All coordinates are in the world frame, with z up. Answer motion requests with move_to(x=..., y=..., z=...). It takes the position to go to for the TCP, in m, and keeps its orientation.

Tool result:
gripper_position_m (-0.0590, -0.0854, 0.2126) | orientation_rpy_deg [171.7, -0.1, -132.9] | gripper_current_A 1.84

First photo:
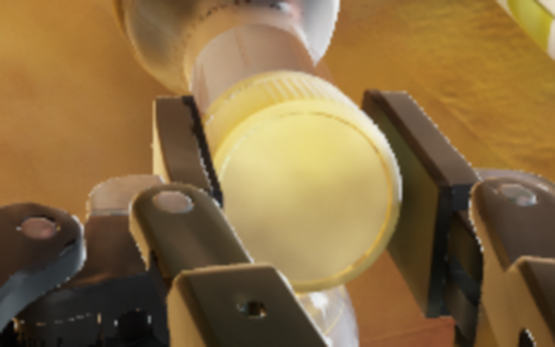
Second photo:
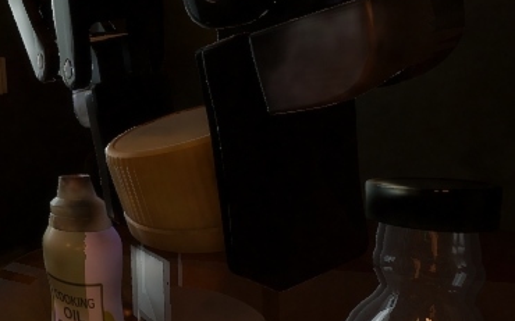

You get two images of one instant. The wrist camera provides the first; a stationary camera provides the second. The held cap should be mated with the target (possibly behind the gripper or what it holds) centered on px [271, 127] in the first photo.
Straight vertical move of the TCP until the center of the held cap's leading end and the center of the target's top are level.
move_to(x=-0.0590, y=-0.0854, z=0.2056)
